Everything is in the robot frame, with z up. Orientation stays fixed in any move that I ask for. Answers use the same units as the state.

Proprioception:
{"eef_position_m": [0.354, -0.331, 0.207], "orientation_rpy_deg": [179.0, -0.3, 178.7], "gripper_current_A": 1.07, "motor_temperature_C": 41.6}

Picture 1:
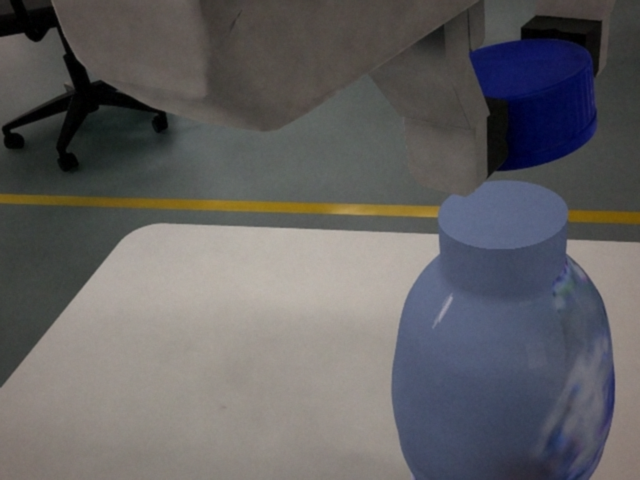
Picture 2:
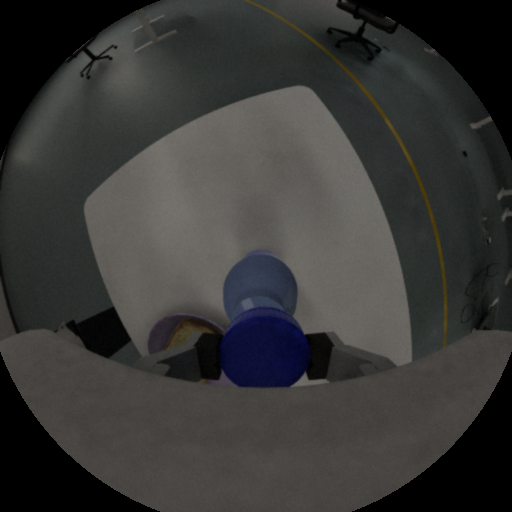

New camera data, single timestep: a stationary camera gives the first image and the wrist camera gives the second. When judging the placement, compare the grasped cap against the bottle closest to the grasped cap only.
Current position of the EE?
[0.354, -0.331, 0.207]
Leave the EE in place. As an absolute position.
[0.354, -0.331, 0.207]
